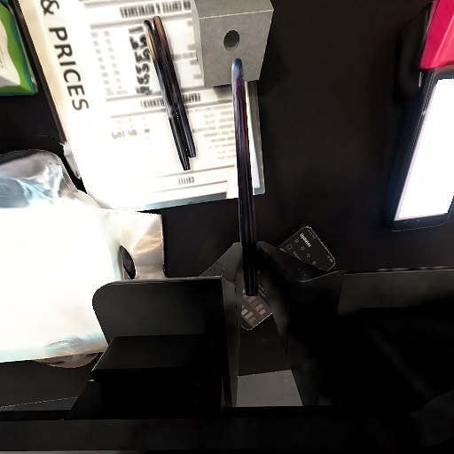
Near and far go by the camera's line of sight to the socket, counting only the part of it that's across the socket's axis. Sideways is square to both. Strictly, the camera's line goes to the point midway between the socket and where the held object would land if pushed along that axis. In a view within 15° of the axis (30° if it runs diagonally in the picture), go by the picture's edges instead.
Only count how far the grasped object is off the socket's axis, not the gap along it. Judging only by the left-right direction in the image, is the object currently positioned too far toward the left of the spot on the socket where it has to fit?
Yes
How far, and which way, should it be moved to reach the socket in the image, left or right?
1.1 mm right
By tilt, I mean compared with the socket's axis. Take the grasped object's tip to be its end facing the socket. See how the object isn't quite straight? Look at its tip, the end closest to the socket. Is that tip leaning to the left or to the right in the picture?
Right
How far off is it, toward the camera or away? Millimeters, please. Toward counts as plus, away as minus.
-2.0 mm
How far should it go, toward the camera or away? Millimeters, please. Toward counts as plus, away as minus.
+2.0 mm
